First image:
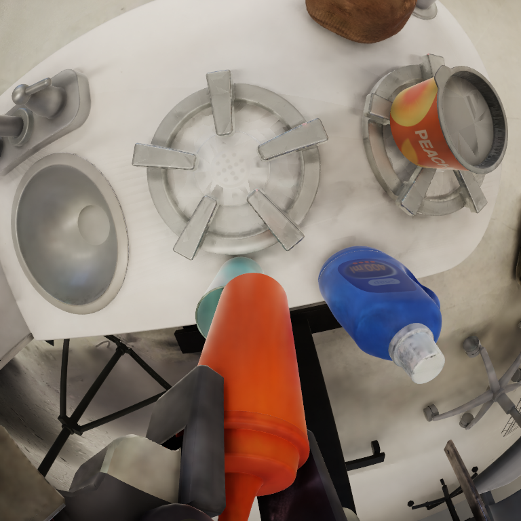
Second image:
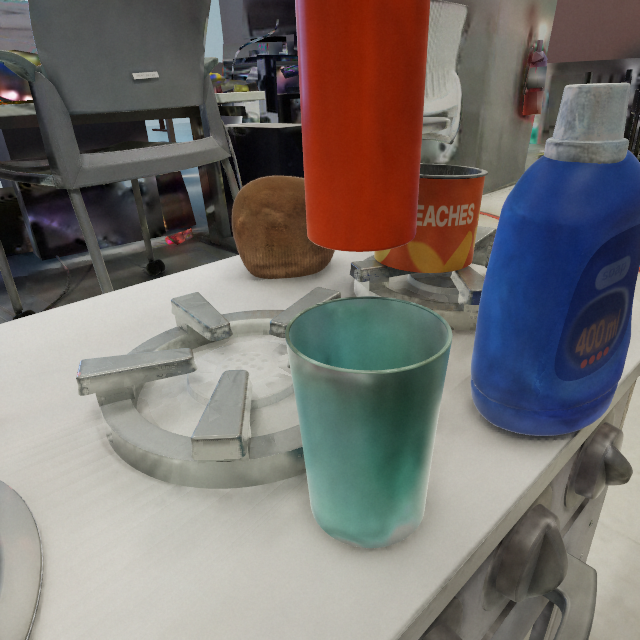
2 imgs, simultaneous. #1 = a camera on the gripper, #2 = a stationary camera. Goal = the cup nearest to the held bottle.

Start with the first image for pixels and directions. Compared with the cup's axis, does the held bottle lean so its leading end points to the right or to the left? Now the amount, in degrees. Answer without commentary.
0°
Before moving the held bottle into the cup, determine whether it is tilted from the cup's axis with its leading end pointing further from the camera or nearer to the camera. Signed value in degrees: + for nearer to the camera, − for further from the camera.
1
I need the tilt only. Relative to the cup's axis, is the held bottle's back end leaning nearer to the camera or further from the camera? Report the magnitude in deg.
further, 1°
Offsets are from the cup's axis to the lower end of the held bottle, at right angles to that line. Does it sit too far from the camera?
No.
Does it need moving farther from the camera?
Yes.
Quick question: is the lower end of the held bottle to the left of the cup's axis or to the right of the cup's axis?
right
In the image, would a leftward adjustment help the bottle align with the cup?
Yes
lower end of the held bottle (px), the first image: [253, 303]
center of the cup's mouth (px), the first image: [232, 320]
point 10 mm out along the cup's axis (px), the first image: [230, 329]
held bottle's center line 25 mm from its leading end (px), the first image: [251, 331]
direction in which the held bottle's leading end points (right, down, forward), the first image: [0.02, -0.34, 0.94]
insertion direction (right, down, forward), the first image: [0.01, -0.32, 0.95]
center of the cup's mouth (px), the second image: [367, 328]
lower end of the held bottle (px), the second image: [361, 235]
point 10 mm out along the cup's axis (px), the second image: [367, 296]
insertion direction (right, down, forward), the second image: [0.04, 0.90, 0.44]
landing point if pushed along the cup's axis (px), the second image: [361, 292]
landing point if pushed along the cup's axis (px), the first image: [255, 287]
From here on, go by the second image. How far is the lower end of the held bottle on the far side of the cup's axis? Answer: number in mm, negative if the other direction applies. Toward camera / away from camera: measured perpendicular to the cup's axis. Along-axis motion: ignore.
26.4
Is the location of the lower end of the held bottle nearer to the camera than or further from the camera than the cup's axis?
further
